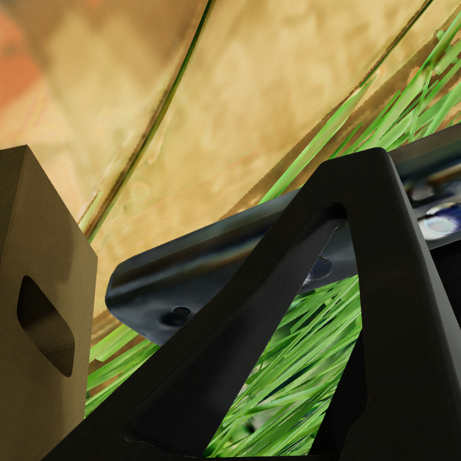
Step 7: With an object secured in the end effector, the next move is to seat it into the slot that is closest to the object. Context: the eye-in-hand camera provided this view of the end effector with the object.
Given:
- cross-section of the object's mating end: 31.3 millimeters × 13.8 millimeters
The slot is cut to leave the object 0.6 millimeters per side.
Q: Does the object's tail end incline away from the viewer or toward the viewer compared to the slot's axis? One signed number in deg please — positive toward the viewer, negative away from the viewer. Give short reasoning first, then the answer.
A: If it were straight, the object would be seen about 74° from end-on
It's seen about 54° from end-on
Its tail end leans 74 - 54 = 20° toward the viewer, so its leading end points away from the viewer
Final answer: +20
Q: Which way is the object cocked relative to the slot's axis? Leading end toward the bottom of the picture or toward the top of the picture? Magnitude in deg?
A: 3° down
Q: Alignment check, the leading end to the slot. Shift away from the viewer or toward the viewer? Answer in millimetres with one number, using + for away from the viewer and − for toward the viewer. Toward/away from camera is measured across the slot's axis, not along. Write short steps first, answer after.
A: Leading end at x=127, y=311, slot at x=48, y=329
Gap along the axis ≈ 21.6 mm
Pushed straight in, it lands at x=39, y=331
Its miss has a component of 9.5 px toward the viewer
Scale that way ≈ 1.75 px/mm
Offset = 9.5 / 1.75 = 5.4 mm
Final answer: +5.4
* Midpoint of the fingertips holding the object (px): x=395, y=203
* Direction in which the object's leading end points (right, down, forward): [-0.91, 0.31, 0.27]
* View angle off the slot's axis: 68°
